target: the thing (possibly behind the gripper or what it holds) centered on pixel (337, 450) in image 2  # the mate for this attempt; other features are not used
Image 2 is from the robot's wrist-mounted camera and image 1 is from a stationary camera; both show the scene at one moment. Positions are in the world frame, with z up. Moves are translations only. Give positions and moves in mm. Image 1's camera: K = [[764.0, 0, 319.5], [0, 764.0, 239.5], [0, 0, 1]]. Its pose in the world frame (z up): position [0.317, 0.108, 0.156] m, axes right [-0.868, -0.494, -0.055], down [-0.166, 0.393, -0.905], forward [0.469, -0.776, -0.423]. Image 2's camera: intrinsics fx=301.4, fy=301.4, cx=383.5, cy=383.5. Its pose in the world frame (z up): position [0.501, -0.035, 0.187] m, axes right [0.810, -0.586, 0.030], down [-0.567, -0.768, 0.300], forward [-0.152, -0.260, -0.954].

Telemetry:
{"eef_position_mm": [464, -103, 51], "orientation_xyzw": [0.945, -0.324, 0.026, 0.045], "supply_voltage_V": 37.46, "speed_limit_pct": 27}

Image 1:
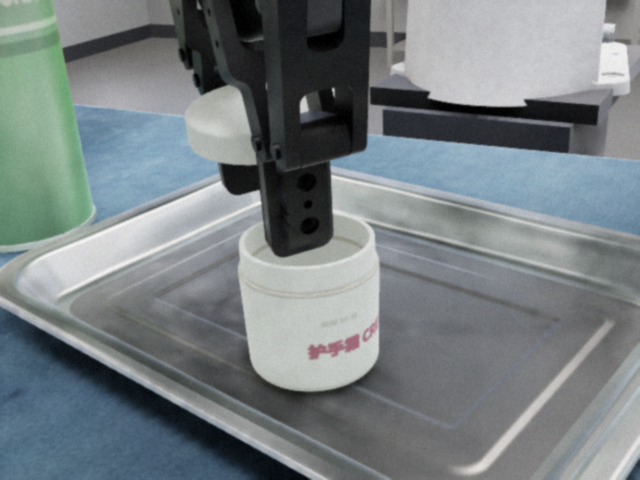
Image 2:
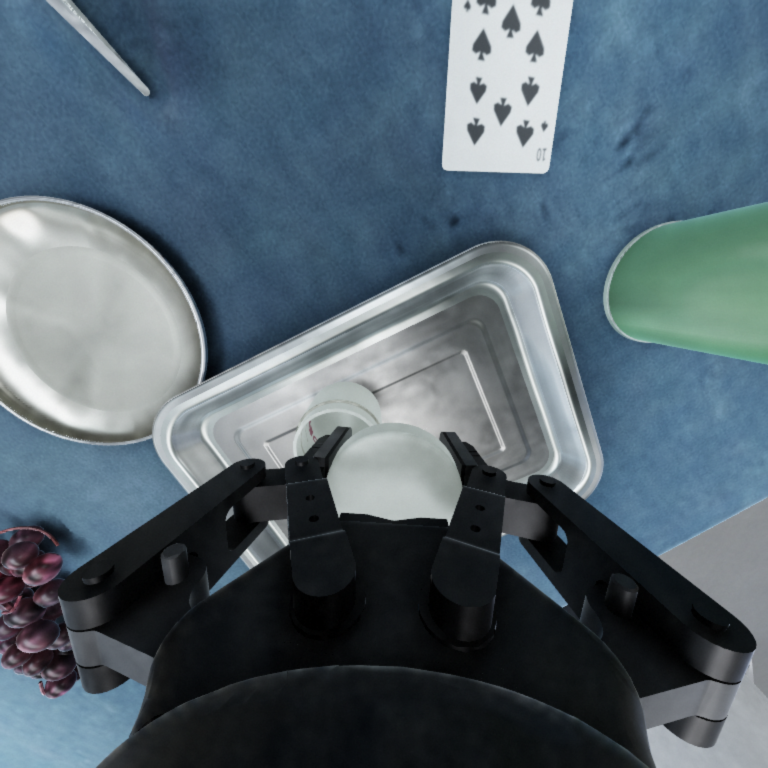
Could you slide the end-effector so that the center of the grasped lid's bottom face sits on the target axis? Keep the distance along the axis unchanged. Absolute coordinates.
[442, -89, 51]

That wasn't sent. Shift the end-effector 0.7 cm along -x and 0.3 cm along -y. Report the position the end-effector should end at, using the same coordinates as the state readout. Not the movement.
[457, -106, 51]
